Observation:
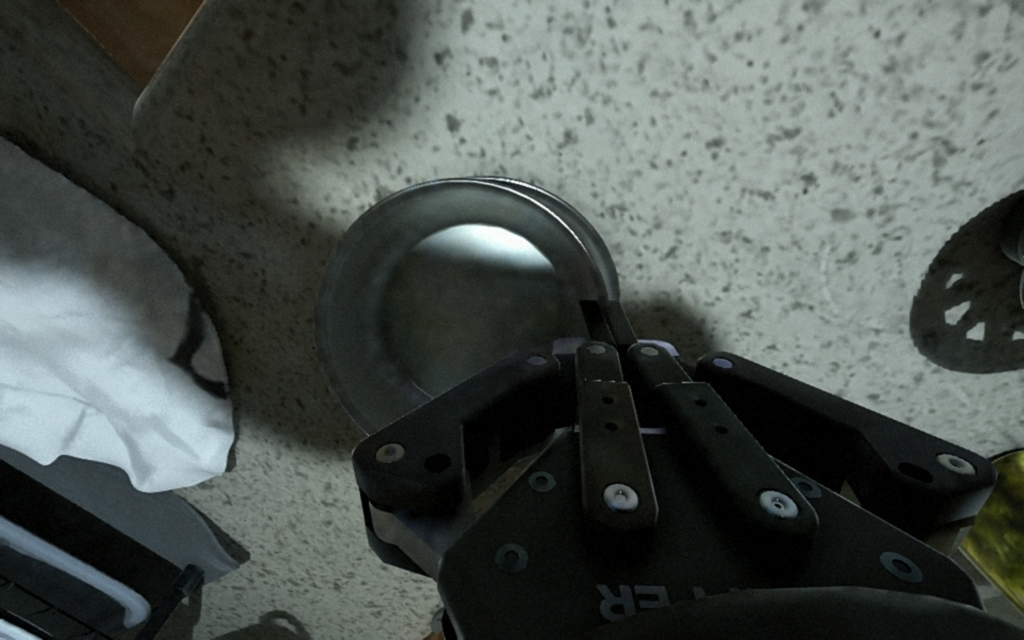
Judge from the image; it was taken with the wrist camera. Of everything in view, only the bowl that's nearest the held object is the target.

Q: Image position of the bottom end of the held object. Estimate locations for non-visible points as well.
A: (476, 318)
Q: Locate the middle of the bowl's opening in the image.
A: (488, 309)
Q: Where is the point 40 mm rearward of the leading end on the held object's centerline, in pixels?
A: (460, 333)
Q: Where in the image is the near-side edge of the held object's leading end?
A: (509, 224)
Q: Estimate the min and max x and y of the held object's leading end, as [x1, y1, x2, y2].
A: [380, 218, 575, 413]
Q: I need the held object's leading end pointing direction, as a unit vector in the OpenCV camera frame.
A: [0.07, -0.14, 0.99]
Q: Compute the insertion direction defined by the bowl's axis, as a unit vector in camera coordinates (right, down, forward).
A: [0.09, -0.48, 0.87]
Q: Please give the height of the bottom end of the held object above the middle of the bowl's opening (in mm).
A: 23.6 mm
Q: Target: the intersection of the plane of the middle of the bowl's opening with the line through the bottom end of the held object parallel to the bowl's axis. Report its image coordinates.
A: (483, 296)
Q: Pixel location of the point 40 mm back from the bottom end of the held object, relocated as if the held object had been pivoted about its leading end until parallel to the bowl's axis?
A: (459, 368)
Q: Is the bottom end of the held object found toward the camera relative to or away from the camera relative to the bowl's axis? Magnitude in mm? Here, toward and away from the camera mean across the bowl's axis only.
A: Toward, 6.4 mm
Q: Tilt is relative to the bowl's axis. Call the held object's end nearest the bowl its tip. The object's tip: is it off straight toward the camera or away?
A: Away, by 21°.
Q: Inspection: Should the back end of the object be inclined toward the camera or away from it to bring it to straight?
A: The back end should be inclined 21° away from the camera.
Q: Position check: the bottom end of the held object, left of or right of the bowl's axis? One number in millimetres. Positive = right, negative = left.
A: -4.5
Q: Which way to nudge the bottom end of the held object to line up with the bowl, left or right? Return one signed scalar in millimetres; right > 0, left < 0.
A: 4.5
